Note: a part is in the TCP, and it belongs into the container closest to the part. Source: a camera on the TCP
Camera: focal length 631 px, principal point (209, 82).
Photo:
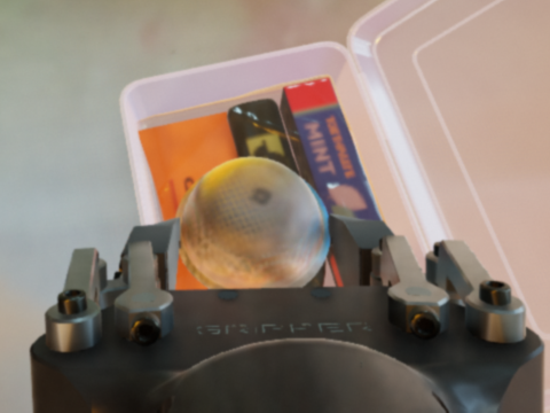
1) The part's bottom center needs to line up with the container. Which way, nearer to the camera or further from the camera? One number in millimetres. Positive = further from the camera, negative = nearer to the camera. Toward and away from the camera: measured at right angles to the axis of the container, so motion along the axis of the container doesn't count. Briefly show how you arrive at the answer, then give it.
Bottom at (251, 226), container at (280, 226)
Gap along the axis ≈ 18.1 mm
Pushed straight in, it lands at (250, 239)
Its miss has a component of 19.2 px nearer to the camera
Scale that way ≈ 2.48 px/mm
Offset = 19.2 / 2.48 = 7.7 mm
So: +7.7
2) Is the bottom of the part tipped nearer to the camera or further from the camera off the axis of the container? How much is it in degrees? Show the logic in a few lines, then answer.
Bottom at (251, 226)
20 mm back along its center line: (253, 196)
If it were straight, that would be at (254, 209)
The difference has a component of 12.6 px further from the camera
At about 2.8 px/mm, that's 12.6 / 2.8 = 4.5 mm
Its rear end leans asin(4.5 / 20) = 13° that way, so its bottom points nearer to the camera
So: 13° nearer
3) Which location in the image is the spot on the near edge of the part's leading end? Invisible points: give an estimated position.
(233, 299)
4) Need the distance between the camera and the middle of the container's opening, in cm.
25.9 cm
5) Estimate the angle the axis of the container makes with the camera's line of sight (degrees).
17
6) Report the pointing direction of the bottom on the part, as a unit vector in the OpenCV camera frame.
[0.02, 0.68, 0.74]
